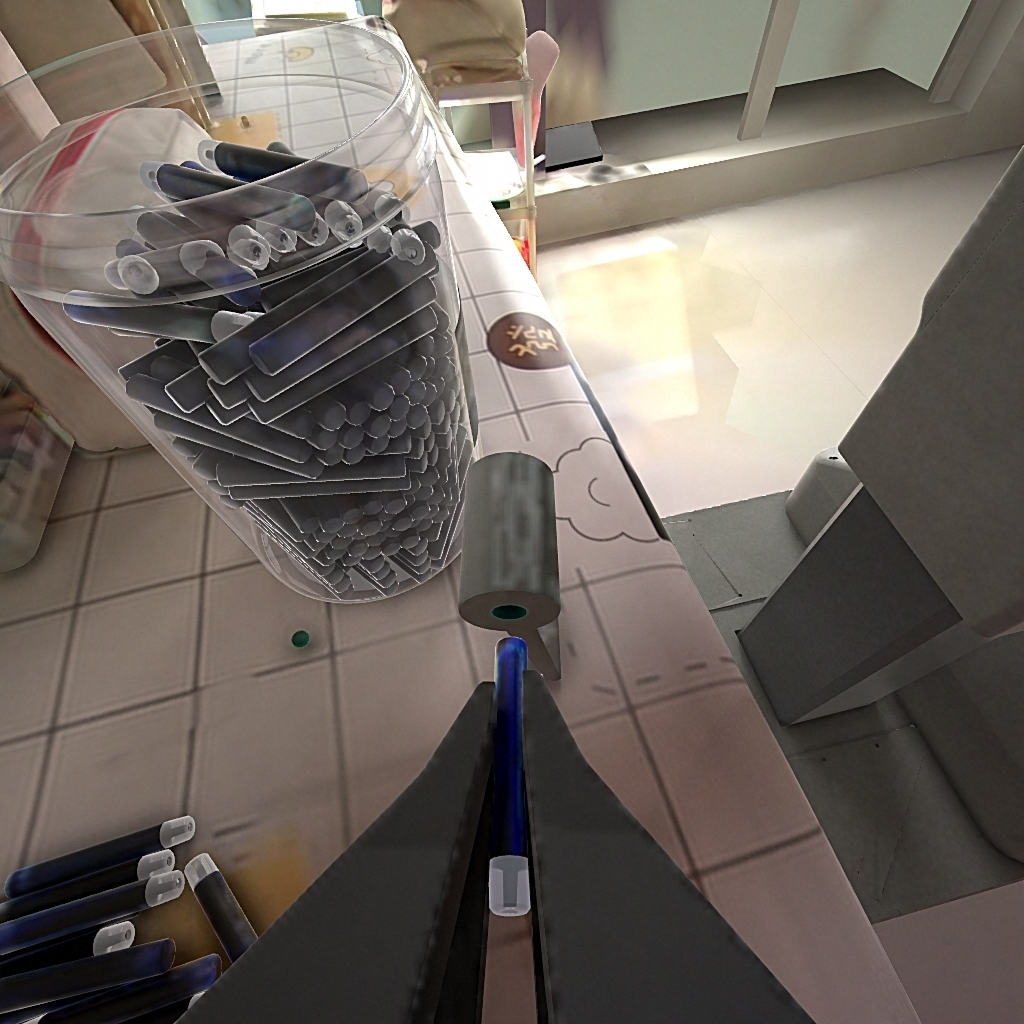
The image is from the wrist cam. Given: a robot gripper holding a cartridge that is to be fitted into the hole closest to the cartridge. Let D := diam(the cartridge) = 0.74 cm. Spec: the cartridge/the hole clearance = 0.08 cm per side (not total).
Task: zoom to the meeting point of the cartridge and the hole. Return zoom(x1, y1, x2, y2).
zoom(360, 520, 640, 800)
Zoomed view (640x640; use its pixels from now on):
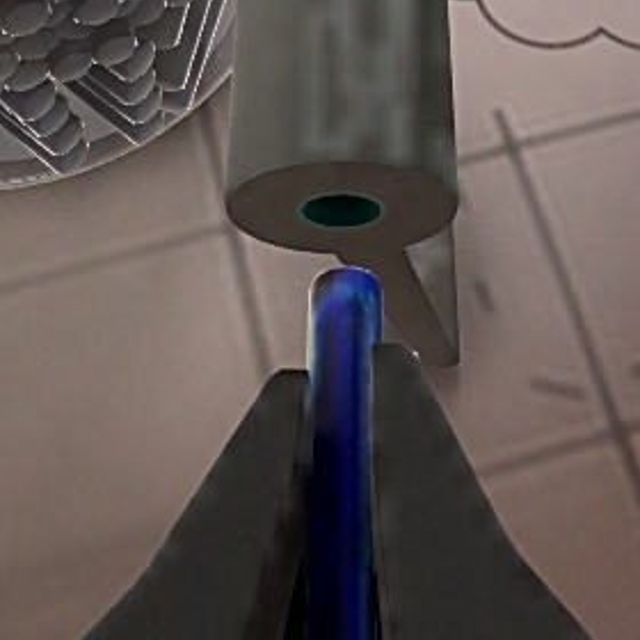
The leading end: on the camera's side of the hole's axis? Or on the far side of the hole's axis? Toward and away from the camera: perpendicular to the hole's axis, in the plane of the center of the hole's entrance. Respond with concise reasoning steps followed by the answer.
Leading end at x=345, y=284, hole at x=341, y=211
Gap along the axis ≈ 11.7 mm
Pushed straight in, it lands at x=345, y=179
Its miss has a component of 32.2 px towards the camera
Scale that way ≈ 3.76 px/mm
Offset = 32.2 / 3.76 = 8.6 mm
=> camera's side
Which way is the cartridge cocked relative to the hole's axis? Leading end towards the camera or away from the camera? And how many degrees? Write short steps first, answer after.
If it were straight, the cartridge would be seen about 70° from end-on
It's seen about 56° from end-on
Its rear end leans 70 - 56 = 14° towards the camera, so its leading end points away from the camera
=> 14° away
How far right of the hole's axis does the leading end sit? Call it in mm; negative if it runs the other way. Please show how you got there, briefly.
Leading end at x=345, y=284, hole at x=341, y=211
Gap along the axis ≈ 11.7 mm
Pushed straight in, it lands at x=345, y=179
Its miss has a component of 4.3 px right
Scale that way ≈ 9.08 px/mm
Offset = 4.3 / 9.08 = 0.5 mm
=> 0.5
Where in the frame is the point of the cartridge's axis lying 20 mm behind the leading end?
x=345, y=473
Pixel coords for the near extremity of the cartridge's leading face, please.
x=345, y=262
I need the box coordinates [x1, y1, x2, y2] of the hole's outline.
[301, 194, 381, 227]
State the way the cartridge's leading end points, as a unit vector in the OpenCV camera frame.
[0.00, -0.66, 0.75]
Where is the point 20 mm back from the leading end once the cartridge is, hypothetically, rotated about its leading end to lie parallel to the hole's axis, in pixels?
x=345, y=493
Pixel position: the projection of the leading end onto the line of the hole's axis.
x=341, y=312
